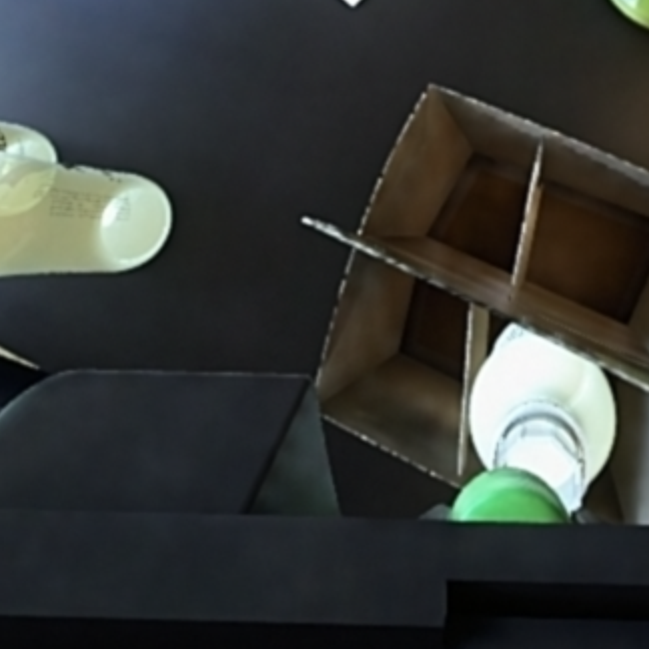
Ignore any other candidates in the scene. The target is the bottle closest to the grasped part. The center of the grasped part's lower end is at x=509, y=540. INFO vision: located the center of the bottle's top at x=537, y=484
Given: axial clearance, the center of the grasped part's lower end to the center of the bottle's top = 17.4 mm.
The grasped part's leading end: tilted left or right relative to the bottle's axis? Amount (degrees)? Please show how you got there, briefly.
Leading end at x=509, y=540
10 mm back along its center line: x=511, y=556
If it were straight, that would be at x=506, y=562
The difference has a component of 4.9 px right
At about 5.39 px/mm, that's 4.9 / 5.39 = 0.9 mm
Its back end leans asin(0.9 / 10) = 5° that way, so its leading end points left
=> 5° left

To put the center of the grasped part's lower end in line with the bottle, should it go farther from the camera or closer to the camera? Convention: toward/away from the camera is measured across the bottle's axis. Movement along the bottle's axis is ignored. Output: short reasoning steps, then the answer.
Leading end at x=509, y=540, bottle at x=537, y=484
Gap along the axis ≈ 17.4 mm
Pushed straight on, it lands at x=514, y=507
Its miss has a component of 27.6 px farther from the camera
Scale that way ≈ 5.0 px/mm
Offset = 27.6 / 5.0 = 5.5 mm
=> Closer

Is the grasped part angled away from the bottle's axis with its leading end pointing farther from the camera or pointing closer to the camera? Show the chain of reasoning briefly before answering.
Leading end at x=509, y=540
10 mm back along its center line: x=511, y=556
If it were straight, that would be at x=506, y=562
The difference has a component of 6.9 px closer to the camera
At about 6.23 px/mm, that's 6.9 / 6.23 = 1.1 mm
Its back end leans asin(1.1 / 10) = 6° that way, so its leading end points farther from the camera
=> Farther

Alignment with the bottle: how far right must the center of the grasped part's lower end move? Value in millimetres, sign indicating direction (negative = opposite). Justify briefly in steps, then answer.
Leading end at x=509, y=540, bottle at x=537, y=484
Gap along the axis ≈ 17.4 mm
Pushed straight on, it lands at x=514, y=507
Its miss has a component of 21.4 px left
Scale that way ≈ 4.42 px/mm
Offset = 21.4 / 4.42 = 4.8 mm
=> 4.8

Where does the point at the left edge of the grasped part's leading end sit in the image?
x=446, y=529

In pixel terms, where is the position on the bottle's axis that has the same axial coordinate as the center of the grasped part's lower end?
x=536, y=513
